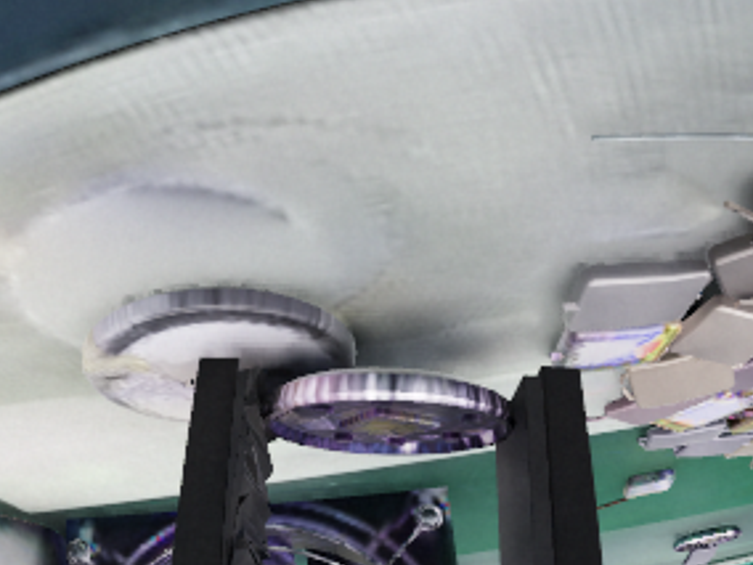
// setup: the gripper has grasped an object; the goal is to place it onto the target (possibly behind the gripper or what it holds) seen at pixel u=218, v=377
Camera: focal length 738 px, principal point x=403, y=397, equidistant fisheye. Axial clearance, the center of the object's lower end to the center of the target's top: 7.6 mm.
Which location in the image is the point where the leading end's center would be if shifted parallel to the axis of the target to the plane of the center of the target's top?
x=383, y=356
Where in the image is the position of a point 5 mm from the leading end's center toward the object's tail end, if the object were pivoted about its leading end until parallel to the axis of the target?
x=391, y=422
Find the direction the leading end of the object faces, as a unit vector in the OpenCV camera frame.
[0.02, -0.96, 0.26]
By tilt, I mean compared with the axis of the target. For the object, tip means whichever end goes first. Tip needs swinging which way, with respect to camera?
Away from the camera.
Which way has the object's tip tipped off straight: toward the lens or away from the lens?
Toward the lens, by 8°.
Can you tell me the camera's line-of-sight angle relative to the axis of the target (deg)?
65
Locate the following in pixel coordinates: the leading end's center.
x=388, y=395
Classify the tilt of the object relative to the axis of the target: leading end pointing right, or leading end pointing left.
right
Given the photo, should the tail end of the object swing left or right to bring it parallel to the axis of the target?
right
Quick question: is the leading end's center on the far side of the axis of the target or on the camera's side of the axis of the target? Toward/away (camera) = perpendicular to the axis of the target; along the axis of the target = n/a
camera's side
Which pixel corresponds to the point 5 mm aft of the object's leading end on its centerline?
x=387, y=423
